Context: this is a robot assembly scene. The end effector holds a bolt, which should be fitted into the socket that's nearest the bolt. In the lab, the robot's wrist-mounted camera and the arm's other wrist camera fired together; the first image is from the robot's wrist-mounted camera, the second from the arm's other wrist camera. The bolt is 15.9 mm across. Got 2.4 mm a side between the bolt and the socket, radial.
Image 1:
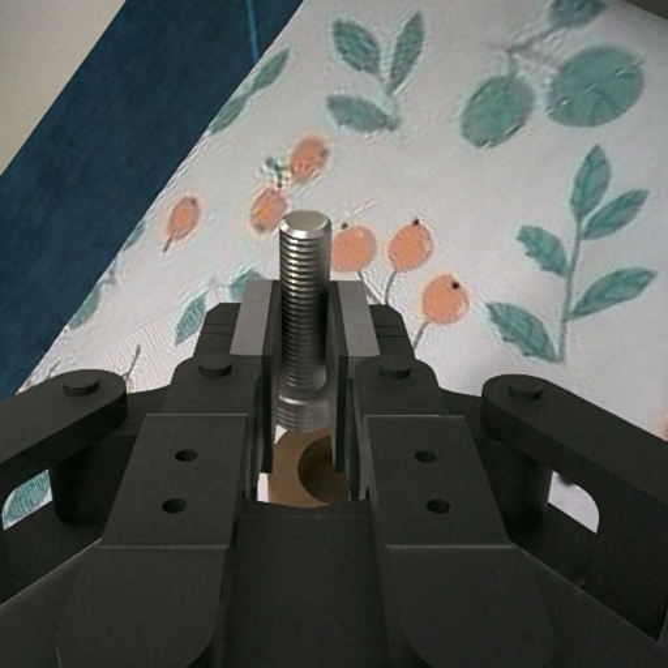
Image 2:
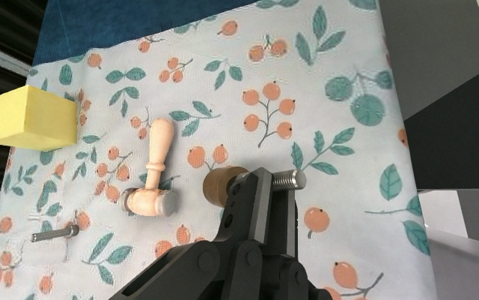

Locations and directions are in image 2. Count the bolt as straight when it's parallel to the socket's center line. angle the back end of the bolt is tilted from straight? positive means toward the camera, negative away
-2°

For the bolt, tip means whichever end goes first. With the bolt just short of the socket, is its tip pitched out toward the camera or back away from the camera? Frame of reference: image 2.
Out toward the camera

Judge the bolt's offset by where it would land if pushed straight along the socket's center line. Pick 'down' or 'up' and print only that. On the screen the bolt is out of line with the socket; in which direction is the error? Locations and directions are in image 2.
up

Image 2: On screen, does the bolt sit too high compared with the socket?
Yes

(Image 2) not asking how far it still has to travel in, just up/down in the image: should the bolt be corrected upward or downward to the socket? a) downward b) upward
a

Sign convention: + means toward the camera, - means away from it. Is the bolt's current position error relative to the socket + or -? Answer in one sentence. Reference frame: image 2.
The error is +.

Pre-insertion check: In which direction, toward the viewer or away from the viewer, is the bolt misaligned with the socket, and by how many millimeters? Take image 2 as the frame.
Toward the viewer, 9 mm

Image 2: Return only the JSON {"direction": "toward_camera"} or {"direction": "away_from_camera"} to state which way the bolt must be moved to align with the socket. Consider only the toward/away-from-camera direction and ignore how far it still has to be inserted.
{"direction": "away_from_camera"}

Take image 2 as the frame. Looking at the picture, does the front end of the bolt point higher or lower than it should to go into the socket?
lower
